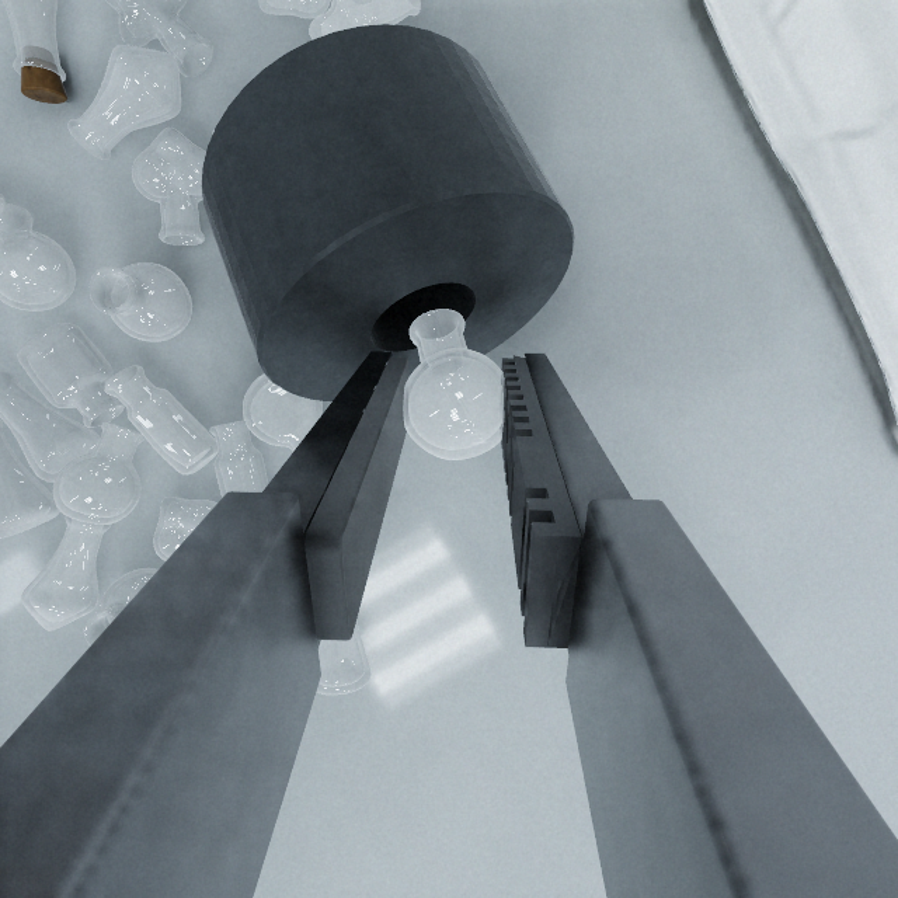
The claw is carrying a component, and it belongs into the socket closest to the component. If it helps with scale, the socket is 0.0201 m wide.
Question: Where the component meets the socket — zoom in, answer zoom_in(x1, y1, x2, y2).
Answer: zoom_in(280, 230, 570, 520)
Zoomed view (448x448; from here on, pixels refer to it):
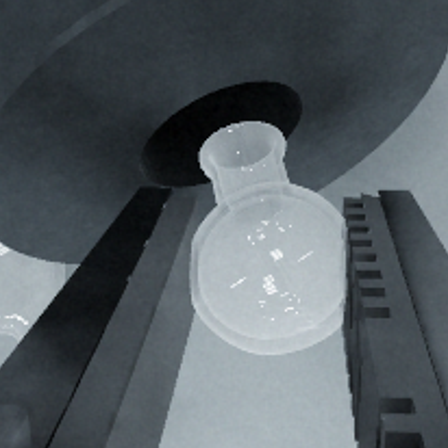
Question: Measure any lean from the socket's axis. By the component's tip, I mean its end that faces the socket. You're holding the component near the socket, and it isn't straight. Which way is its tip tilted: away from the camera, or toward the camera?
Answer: away
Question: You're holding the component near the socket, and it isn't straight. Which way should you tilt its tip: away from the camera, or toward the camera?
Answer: toward
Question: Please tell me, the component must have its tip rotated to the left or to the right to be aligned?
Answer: To the left.
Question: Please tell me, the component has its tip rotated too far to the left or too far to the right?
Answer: Too far to the right.
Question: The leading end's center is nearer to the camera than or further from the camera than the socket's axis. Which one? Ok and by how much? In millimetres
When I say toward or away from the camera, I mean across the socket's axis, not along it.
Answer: 1.6 mm nearer
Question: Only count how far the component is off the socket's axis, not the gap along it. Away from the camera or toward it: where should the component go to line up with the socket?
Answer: Away from it
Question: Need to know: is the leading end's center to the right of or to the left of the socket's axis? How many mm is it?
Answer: 1.5 mm right
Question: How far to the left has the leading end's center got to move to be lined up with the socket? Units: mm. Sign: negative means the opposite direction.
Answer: 1.5
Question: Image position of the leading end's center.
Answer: (240, 146)
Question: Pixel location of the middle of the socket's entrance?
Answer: (222, 138)
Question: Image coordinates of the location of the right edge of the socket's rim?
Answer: (302, 100)
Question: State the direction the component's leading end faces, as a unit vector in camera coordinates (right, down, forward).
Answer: [-0.23, -0.91, 0.35]
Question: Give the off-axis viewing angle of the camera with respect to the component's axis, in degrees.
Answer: 57
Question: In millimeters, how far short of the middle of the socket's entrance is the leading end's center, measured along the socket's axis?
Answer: 2.7 mm
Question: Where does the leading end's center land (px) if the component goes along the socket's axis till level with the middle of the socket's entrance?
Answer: (231, 126)
